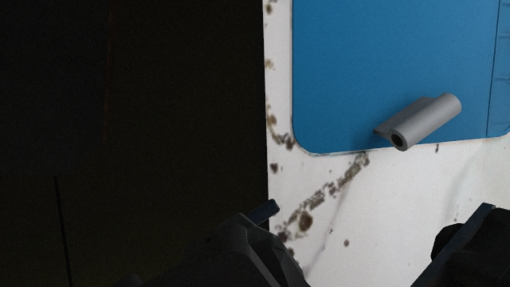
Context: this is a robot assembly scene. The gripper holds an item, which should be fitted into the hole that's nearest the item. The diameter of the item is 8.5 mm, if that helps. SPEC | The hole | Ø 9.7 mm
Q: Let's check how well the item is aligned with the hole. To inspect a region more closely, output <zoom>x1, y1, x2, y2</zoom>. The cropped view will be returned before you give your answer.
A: <zoom>210, 27, 470, 287</zoom>
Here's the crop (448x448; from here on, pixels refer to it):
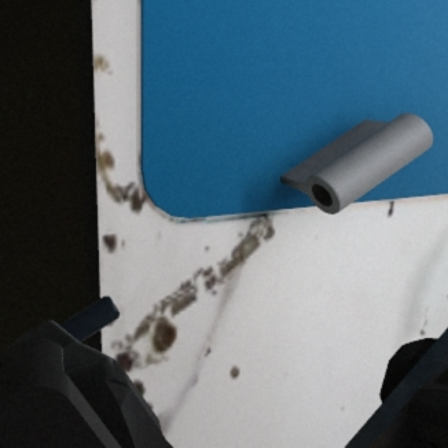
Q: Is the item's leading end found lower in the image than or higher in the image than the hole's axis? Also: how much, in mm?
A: 9.2 mm higher
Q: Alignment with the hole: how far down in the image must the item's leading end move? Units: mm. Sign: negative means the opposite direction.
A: 9.2
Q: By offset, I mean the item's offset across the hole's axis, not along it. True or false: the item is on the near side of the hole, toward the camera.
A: True
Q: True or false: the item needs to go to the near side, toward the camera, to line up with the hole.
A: False
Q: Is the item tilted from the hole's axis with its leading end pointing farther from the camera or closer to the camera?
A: Closer
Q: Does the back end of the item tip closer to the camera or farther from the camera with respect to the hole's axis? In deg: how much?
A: 12 deg farther
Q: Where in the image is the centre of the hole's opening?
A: [321, 195]
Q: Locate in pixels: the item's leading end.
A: [114, 304]
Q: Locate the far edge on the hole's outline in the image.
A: [316, 199]
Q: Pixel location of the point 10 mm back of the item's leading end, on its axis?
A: [89, 321]
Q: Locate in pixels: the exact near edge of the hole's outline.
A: [328, 191]
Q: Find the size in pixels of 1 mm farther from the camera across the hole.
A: 1.4
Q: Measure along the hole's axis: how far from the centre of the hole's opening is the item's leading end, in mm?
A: 89.0 mm
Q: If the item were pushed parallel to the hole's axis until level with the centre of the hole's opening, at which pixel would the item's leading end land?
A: [315, 168]
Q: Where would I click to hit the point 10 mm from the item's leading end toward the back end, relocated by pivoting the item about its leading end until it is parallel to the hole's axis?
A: [89, 321]
